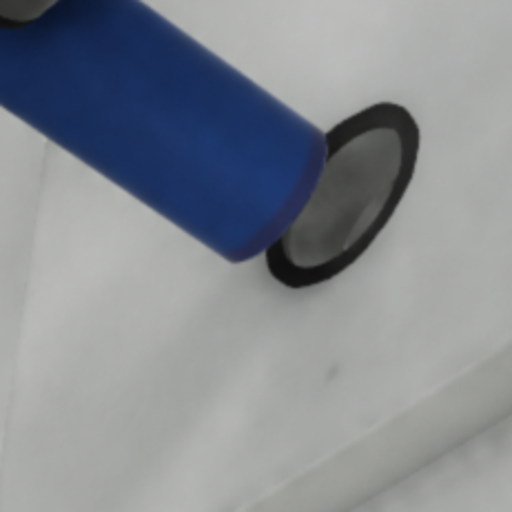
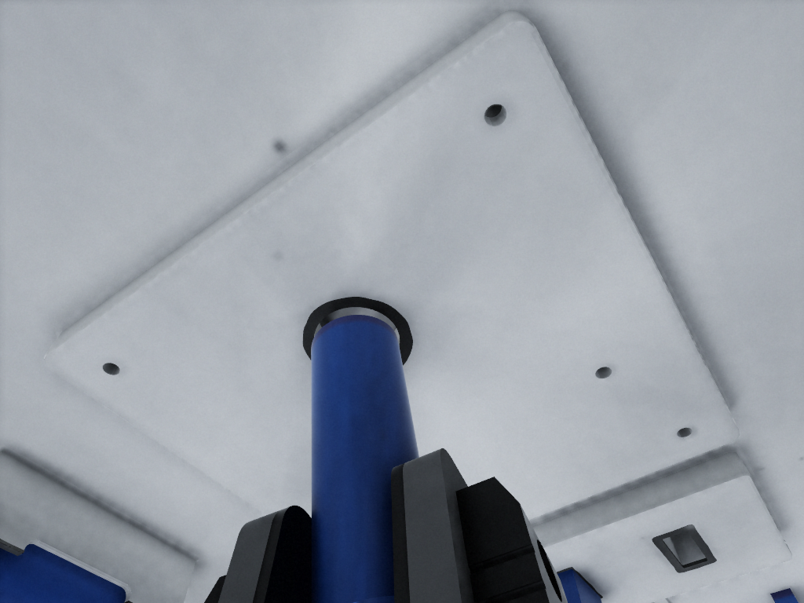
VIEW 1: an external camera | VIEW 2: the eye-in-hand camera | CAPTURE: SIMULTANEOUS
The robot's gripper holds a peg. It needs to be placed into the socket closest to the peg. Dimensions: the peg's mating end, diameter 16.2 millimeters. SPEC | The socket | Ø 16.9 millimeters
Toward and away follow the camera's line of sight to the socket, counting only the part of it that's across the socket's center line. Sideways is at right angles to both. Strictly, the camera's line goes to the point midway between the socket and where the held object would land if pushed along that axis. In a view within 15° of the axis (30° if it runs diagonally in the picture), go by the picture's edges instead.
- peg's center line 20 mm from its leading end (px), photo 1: [121, 87]
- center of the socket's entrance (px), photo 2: [357, 341]
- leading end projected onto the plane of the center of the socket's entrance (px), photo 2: [356, 324]
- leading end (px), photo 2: [355, 346]
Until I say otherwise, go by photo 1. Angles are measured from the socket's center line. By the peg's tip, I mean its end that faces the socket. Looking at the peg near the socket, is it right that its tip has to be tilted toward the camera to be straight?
No
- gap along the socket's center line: 6.4 mm
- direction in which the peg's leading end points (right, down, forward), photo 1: [0.78, 0.52, 0.34]
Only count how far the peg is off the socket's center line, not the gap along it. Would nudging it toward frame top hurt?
No
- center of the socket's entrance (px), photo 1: [341, 194]
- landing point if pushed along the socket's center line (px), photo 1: [322, 230]
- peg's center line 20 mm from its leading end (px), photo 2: [363, 432]
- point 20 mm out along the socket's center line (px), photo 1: [197, 90]
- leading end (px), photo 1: [277, 197]
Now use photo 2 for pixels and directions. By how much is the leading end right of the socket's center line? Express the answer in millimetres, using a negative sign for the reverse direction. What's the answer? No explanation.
-0.3
